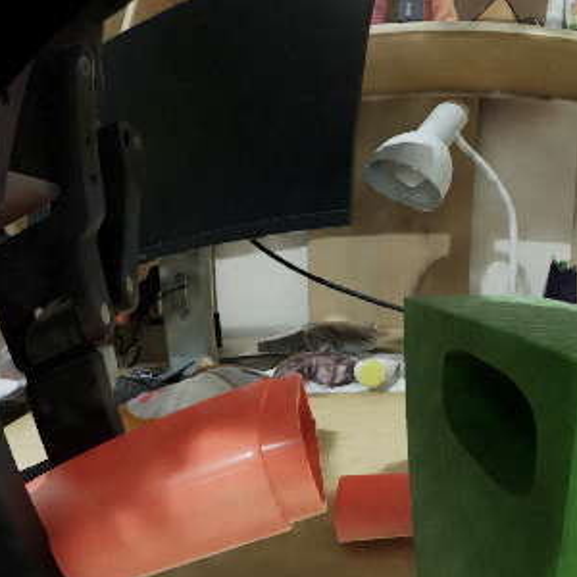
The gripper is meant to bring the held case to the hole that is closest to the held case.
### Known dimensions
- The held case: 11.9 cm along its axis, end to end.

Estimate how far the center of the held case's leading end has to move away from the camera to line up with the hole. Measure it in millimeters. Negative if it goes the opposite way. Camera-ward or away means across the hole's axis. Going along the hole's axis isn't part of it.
-7
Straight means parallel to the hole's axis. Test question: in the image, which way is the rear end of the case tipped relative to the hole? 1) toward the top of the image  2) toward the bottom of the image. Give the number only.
2
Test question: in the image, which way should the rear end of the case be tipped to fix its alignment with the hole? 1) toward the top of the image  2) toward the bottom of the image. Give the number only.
1
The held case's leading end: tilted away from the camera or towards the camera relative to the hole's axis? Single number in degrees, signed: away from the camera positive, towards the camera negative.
-4.3
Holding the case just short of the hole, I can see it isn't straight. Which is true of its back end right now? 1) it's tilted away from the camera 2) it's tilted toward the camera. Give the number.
1
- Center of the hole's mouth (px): [478, 413]
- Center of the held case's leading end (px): [310, 431]
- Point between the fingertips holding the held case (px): [84, 564]
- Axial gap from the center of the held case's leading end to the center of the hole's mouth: 30 mm
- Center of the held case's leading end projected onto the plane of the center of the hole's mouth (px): [465, 410]
